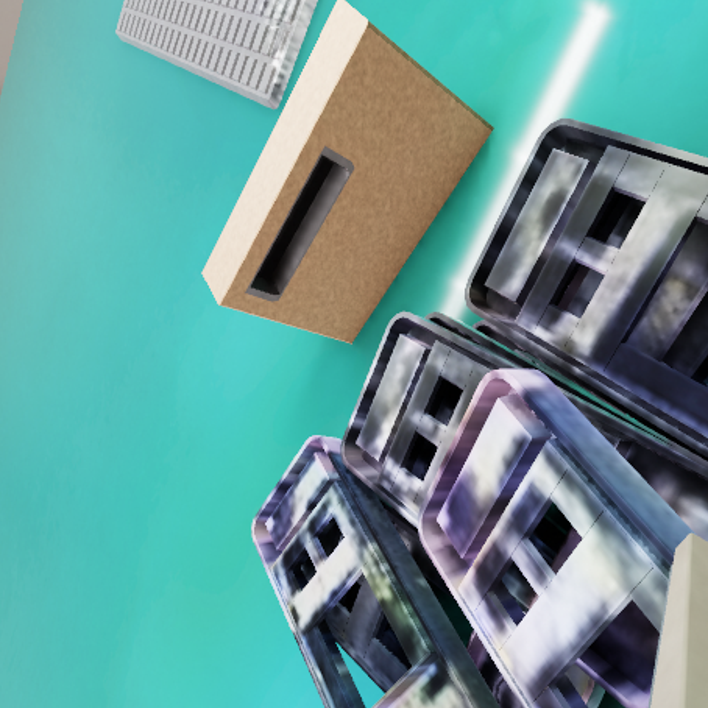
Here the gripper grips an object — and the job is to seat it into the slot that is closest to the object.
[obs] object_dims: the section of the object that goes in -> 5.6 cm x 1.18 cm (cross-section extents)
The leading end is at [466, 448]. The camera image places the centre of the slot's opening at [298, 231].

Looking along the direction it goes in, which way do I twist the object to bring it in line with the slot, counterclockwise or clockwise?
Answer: Twist it 16° clockwise.
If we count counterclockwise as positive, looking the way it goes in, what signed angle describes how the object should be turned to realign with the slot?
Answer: -16°
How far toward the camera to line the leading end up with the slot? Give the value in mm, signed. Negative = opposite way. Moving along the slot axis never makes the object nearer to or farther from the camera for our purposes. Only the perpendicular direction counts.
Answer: -18.6
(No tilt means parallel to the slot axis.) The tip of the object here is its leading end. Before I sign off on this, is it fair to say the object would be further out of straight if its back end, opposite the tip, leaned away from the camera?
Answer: No
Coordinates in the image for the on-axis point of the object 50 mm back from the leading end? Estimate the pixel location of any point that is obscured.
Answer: [591, 614]
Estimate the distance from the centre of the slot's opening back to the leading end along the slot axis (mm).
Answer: 130.6 mm
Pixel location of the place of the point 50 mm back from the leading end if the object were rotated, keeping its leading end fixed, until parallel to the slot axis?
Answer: [589, 619]
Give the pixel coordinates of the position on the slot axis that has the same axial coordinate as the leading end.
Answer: [475, 483]
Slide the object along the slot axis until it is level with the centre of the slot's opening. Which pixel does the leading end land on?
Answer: [278, 187]
